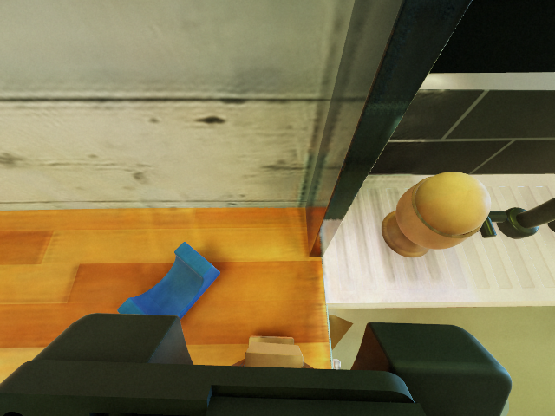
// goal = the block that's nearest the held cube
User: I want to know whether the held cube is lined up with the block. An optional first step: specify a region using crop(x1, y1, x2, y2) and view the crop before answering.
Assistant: crop(210, 306, 320, 416)
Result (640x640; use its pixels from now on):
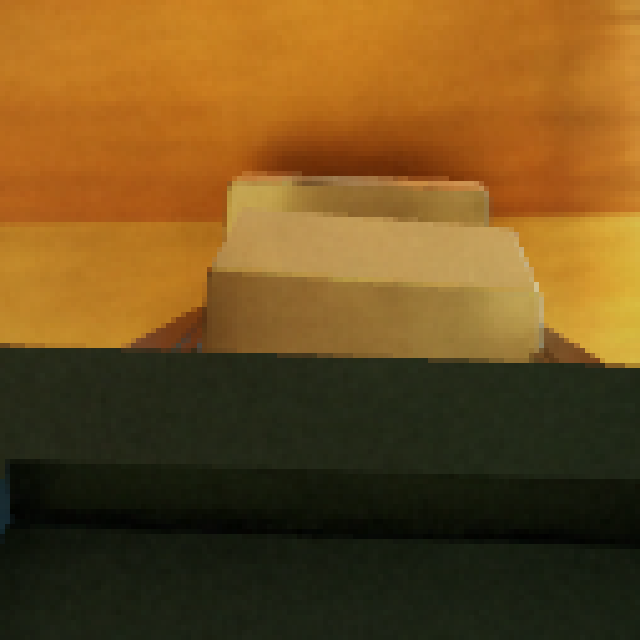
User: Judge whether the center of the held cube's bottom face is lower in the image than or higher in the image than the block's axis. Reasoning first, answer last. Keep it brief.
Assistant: Leading end at (366, 375), block at (352, 332)
Gap along the axis ≈ 10.8 mm
Pushed straight on, it lands at (367, 357)
Its miss has a component of 24.6 px toward the bottom of the picture
Scale that way ≈ 10.6 px/mm
Offset = 24.6 / 10.6 = 2.3 mm
Answer: Lower
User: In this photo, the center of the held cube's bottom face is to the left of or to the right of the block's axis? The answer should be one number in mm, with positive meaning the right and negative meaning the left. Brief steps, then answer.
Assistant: Leading end at (366, 375), block at (352, 332)
Gap along the axis ≈ 10.8 mm
Pushed straight on, it lands at (367, 357)
Its miss has a component of 15.3 px to the right
Scale that way ≈ 9.0 px/mm
Offset = 15.3 / 9.0 = 1.7 mm
Answer: 1.7
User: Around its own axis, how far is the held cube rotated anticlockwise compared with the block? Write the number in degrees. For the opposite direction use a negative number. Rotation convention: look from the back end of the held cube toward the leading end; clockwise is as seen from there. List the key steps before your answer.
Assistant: Across its leading end, its midline runs from (224, 364) to (509, 386)
Matched to the block, that would run from (224, 370) to (509, 380)
So it's rolled about 2° clockwise
Answer: -2
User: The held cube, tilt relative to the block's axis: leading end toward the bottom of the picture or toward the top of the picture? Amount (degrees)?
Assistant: Unclear from this view: probably between 19° up and 10° down. A closer look or another angle would help.
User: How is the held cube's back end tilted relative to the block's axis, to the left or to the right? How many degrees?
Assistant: Can't tell exactly from this view: probably between 16° left and 13° right. I'd look again from closer, or from another side.
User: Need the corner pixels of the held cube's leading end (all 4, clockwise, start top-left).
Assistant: (239, 206), (515, 227), (503, 556), (208, 532)
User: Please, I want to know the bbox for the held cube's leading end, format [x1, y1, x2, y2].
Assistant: [208, 206, 515, 556]
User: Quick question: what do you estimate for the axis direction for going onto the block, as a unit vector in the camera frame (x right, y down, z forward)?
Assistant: [0.00, 0.42, 0.91]
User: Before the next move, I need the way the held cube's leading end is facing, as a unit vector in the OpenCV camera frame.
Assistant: [-0.01, 0.33, 0.94]
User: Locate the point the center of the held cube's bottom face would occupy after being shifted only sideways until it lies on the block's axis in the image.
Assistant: (350, 348)
